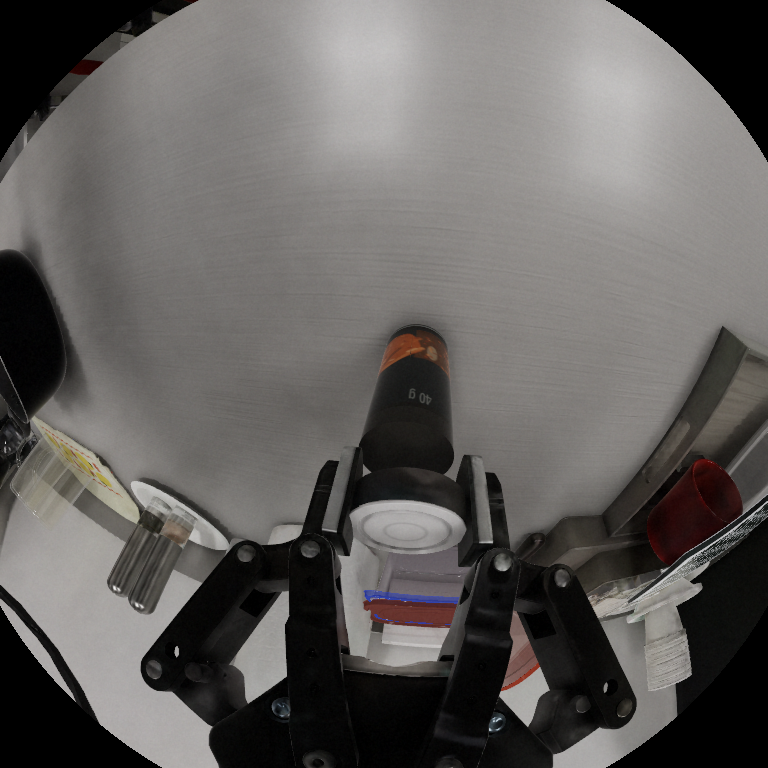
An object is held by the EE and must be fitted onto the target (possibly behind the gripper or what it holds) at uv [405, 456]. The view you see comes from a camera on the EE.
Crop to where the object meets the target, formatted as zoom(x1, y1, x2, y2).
zoom(290, 340, 510, 560)
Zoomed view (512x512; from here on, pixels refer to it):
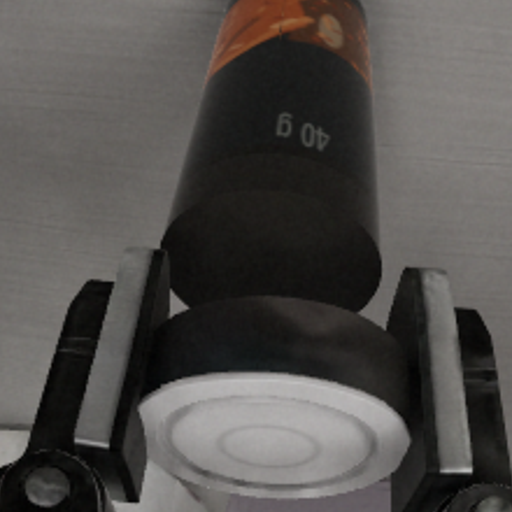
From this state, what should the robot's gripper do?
Shift the object 0.0029 m left and 0.0038 m away from the camera. Then guide it straight on.
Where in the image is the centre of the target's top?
[269, 271]
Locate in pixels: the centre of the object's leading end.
[275, 374]
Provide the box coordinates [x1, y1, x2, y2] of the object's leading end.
[144, 296, 408, 432]
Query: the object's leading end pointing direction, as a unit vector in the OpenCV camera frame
[0.12, -0.60, 0.79]
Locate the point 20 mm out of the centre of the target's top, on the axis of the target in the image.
[258, 364]
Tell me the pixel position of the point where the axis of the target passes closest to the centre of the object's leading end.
[255, 385]
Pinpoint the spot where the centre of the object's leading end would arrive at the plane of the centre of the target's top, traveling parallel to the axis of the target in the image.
[287, 259]
